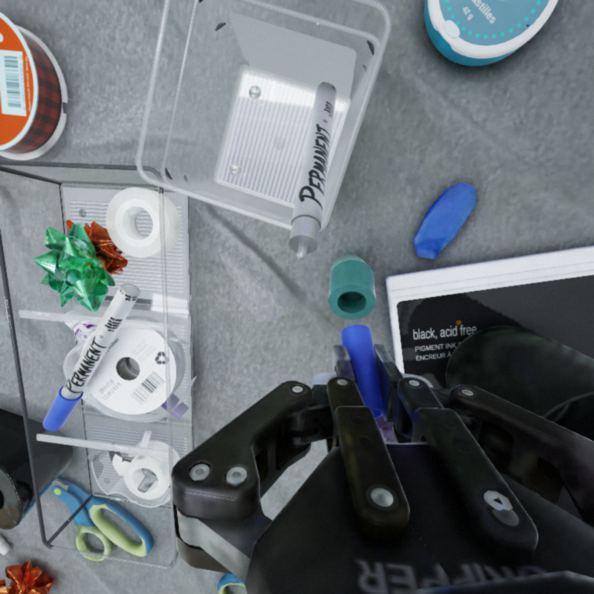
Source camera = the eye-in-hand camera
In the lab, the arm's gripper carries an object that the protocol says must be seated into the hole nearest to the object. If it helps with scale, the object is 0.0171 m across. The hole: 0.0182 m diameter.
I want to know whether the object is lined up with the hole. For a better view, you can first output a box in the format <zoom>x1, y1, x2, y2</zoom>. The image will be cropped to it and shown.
<zoom>250, 270, 430, 450</zoom>
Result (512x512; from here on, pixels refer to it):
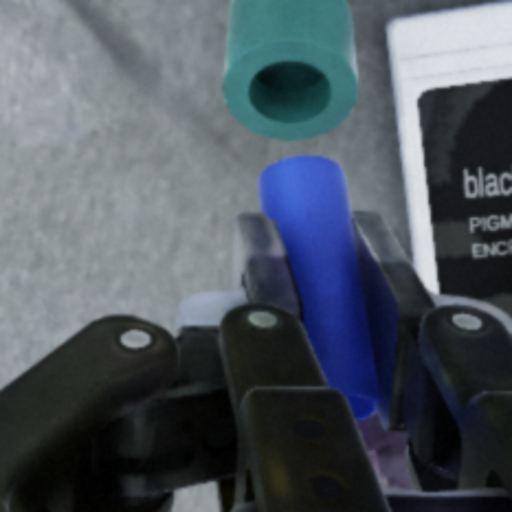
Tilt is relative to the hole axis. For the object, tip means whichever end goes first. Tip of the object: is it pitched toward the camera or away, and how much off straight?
Toward, 11°
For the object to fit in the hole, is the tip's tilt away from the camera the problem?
No
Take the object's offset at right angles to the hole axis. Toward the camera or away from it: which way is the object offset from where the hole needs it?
Toward
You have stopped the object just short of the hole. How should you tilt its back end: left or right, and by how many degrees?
Left, 7°
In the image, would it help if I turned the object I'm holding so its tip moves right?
Yes
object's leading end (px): [300, 178]
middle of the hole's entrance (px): [289, 93]
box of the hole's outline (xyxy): [248, 61, 331, 123]
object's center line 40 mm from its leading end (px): [331, 380]
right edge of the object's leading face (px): [344, 175]
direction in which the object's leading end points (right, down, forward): [-0.01, -0.77, 0.63]
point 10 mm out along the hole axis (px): [289, 123]
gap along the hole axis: 28.1 mm
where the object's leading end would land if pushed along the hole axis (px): [299, 86]
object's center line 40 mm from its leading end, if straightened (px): [303, 357]
